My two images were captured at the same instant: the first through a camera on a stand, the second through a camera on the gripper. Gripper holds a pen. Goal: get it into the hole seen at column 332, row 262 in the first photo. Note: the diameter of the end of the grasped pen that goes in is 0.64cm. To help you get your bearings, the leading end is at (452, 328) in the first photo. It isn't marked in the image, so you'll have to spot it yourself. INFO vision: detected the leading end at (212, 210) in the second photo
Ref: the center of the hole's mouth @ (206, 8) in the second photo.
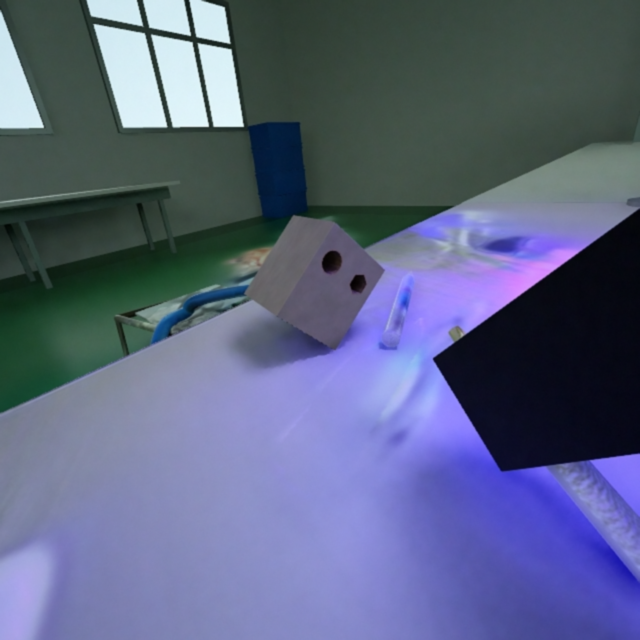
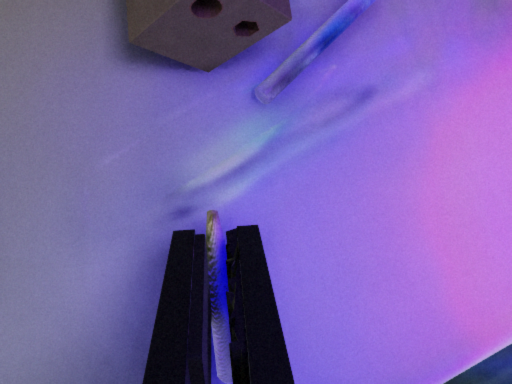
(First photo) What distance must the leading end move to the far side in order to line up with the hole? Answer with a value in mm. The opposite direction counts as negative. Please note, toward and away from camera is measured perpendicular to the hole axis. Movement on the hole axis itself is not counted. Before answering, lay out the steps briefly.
The first photo: leading end at (452, 328), hole at (332, 262)
The second photo: leading end at (212, 210), hole at (206, 8)
Let g be the gap along the axis, d the offset away from the first photo's camera, and s the offset downward in the first photo
s ≈ 6.7 mm
In the first photo it looks 36.2 mm out along the axis: 0.59 g + 0.81 d - 0.03 s = 36.2
In the second photo it looks -5.1 mm across the axis (right is positive): 0.87 d - 0.5 s = -5.1
Solving: g = 64.5 mm, d = -2.0 mm
Answer: 2.0
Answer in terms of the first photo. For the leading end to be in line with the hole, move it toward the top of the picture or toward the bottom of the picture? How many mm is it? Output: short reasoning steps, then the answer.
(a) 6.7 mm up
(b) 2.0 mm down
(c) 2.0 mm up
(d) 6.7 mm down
Leading end at (452, 328), hole at (332, 262)
Gap along the axis ≈ 64.5 mm
Pushed straight in, it lands at (322, 276)
Its miss has a component of 16.4 px toward the bottom of the picture
Scale that way ≈ 2.44 px/mm
Offset = 16.4 / 2.44 = 6.7 mm
Answer: a
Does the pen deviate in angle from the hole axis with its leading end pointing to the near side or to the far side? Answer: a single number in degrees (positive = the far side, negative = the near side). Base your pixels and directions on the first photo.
-16
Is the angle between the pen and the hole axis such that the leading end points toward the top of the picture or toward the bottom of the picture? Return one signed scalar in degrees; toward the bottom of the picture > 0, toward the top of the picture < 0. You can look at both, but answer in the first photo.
-29
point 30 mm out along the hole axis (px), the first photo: (380, 278)
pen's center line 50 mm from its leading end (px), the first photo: (607, 513)
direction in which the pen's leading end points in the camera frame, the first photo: [-0.48, -0.76, 0.44]
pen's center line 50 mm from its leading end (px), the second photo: (225, 345)
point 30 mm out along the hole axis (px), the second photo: (216, 94)
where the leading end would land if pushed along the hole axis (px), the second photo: (192, 18)
